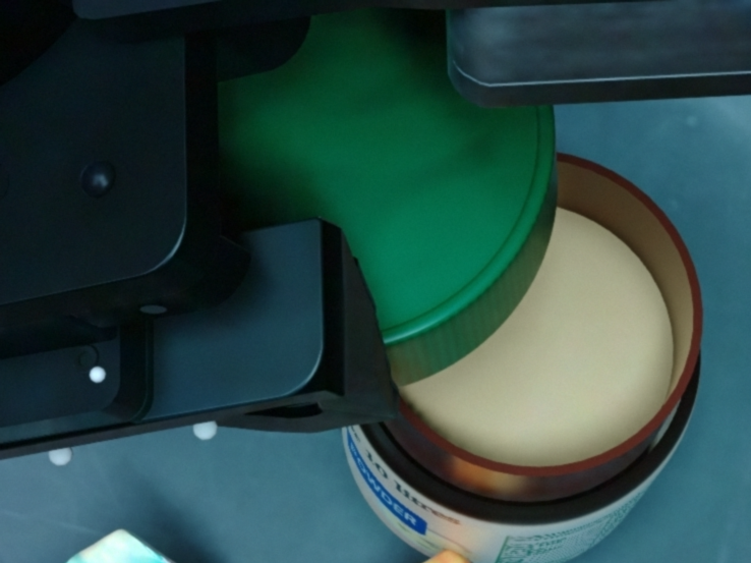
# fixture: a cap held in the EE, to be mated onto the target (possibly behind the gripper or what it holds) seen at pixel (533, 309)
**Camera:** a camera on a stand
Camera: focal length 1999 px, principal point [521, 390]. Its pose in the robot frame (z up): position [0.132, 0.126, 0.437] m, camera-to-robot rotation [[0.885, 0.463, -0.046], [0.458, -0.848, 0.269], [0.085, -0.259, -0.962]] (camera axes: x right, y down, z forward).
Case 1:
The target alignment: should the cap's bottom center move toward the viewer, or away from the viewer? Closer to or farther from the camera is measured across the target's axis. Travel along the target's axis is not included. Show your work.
Bottom at [340, 186], target at [533, 309]
Gap along the axis ≈ 33.0 mm
Pushed straight on, it lands at [341, 255]
Its miss has a component of 25.4 px away from the viewer
Scale that way ≈ 5.52 px/mm
Offset = 25.4 / 5.52 = 4.6 mm
Final answer: toward

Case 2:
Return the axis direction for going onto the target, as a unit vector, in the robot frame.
[0.00, 0.00, -1.00]

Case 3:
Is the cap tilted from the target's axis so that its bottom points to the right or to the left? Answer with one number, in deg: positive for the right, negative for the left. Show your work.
Bottom at [340, 186]
20 mm back along its center line: [327, 140]
If it were straight, that would be at [340, 138]
The difference has a component of 13.0 px to the left
At about 6.85 px/mm, that's 13.0 / 6.85 = 1.9 mm
Its back end leans asin(1.9 / 20) = 5° that way, so its bottom points to the right
Final answer: 5

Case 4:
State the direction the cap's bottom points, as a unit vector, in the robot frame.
[0.08, 0.06, -1.00]

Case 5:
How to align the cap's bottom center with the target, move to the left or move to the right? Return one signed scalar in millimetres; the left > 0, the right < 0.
-34.1

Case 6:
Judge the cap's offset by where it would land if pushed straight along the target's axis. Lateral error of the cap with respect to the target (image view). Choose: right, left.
Left

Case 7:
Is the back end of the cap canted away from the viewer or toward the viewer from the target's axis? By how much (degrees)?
2° toward

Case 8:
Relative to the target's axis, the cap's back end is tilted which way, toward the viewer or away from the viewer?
toward

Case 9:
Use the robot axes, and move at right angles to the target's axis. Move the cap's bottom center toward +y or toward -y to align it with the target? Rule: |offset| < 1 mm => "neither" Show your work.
Move to the right ≈ 34.1 mm, along [0.94, 0.34, 0.00]
Move away from the viewer ≈ -4.6 mm, along [-0.34, 0.94, 0.00]
y: 34.1 × 0.34 + -4.6 × 0.94 = 7.3 mm
Final answer: +y

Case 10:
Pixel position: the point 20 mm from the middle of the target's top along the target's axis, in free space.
[545, 272]

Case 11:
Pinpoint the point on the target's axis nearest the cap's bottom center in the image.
[553, 246]
